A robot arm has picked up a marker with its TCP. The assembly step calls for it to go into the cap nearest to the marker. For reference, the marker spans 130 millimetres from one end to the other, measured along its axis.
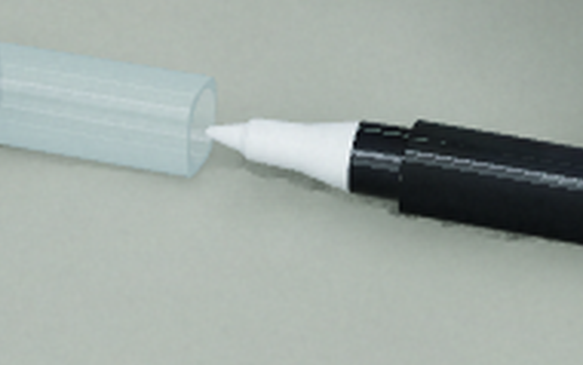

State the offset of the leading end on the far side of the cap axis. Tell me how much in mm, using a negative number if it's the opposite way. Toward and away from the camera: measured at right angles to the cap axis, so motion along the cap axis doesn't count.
0
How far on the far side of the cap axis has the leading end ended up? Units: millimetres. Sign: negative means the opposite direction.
0
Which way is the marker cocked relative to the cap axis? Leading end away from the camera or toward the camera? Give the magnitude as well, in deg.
toward, 1°
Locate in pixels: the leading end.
[205, 131]
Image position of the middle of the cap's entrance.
[202, 126]
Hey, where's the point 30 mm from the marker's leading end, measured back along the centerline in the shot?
[465, 175]
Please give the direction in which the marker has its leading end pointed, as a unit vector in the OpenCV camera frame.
[-0.98, -0.17, 0.07]
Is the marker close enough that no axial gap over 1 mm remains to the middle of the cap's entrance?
yes
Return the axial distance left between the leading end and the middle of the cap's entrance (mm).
0 mm
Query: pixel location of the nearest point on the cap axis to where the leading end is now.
[206, 127]
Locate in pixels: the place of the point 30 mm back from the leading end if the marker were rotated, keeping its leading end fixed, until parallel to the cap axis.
[465, 175]
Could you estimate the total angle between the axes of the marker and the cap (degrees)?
1°
